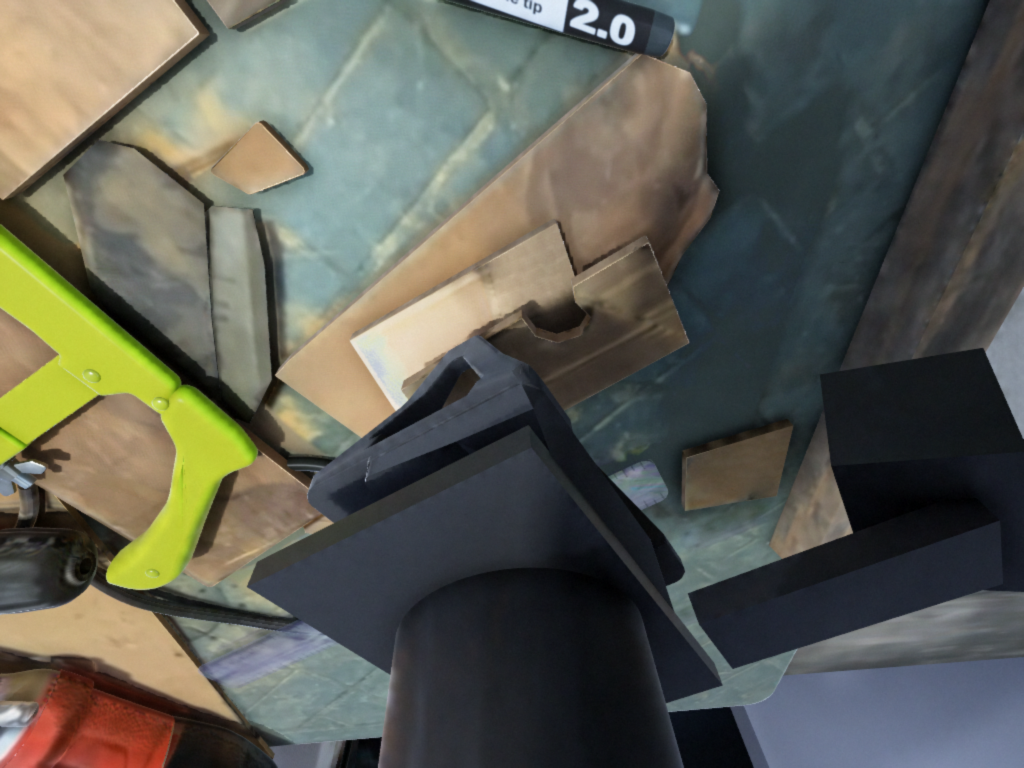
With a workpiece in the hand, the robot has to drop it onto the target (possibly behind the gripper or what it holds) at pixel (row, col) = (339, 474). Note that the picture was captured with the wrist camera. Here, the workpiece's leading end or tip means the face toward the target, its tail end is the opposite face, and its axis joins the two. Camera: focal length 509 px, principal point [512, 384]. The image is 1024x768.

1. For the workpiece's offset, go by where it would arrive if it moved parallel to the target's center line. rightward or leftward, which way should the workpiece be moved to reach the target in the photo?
leftward

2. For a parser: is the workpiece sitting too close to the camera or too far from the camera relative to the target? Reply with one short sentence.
It is too far from the camera.

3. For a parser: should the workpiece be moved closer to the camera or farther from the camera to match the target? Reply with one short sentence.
It should be moved closer to the camera.

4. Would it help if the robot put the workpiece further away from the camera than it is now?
No
